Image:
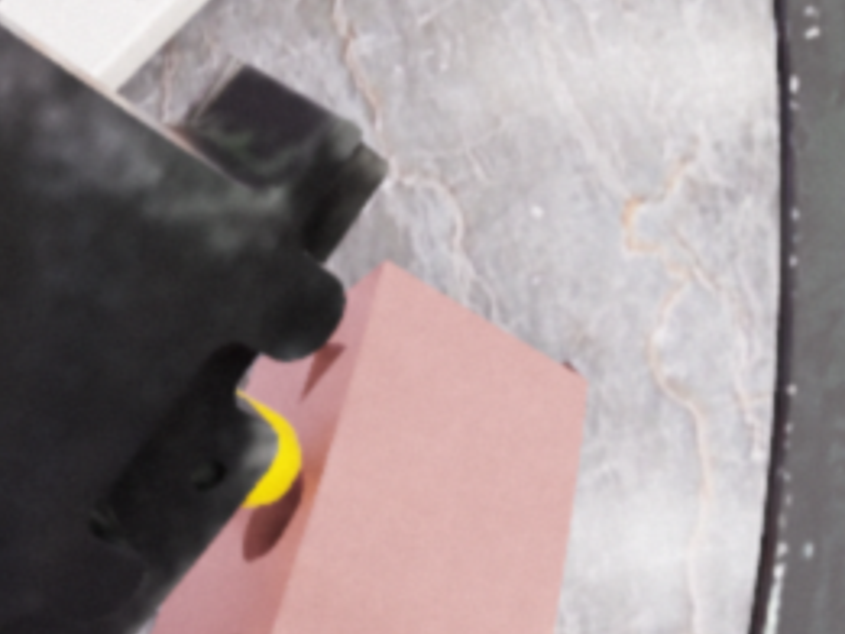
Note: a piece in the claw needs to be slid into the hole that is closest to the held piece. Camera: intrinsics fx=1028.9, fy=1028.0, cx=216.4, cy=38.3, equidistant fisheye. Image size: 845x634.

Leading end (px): (283, 475)
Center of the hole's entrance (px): (272, 513)
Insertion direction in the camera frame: [0.84, 0.54, 0.08]
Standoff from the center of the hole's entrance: 1.6 mm
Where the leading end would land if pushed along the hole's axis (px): (291, 479)
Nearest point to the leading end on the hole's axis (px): (264, 509)
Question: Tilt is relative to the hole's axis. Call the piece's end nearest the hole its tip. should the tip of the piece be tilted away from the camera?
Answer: no
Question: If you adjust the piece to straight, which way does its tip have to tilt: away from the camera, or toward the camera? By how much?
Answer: Toward the camera, 13 degrees
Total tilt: 13°
